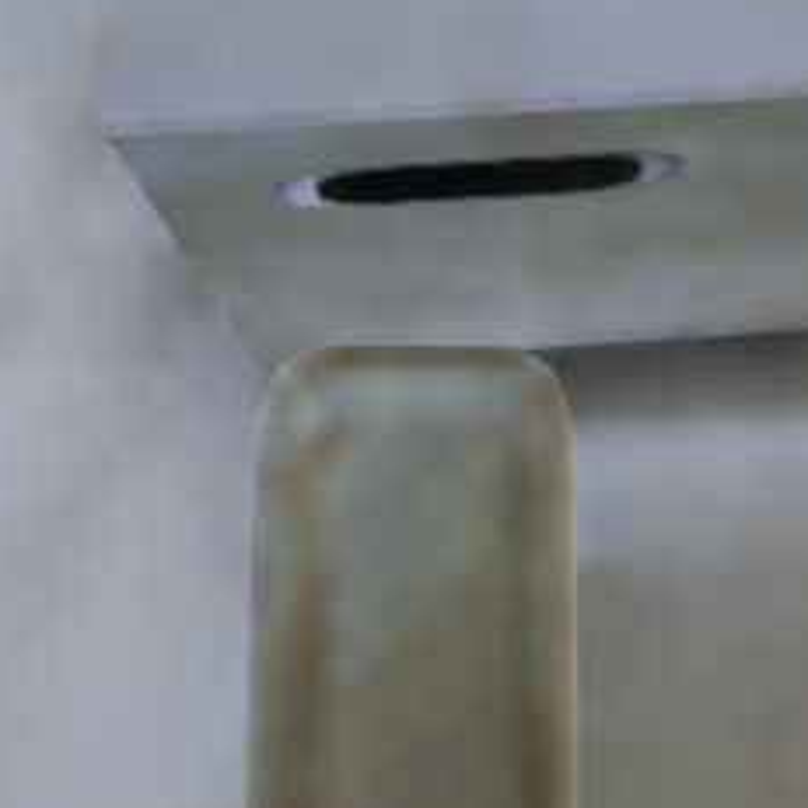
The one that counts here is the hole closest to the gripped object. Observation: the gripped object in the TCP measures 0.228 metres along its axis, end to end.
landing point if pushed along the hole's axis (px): [403, 137]

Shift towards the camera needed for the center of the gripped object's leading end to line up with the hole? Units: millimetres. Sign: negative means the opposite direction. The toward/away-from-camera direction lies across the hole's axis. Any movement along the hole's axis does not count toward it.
-10.3

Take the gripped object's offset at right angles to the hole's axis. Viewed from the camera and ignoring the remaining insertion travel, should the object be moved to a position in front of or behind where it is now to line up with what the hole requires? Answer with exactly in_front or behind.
behind
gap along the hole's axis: 10.1 mm
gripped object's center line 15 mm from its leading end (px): [412, 676]

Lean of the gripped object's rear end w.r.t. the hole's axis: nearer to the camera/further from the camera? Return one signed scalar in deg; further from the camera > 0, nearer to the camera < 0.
0
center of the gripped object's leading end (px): [417, 347]
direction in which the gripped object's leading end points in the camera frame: [0.00, -0.98, 0.17]

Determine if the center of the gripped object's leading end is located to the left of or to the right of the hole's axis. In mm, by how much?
left, 3.7 mm
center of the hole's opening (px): [481, 180]
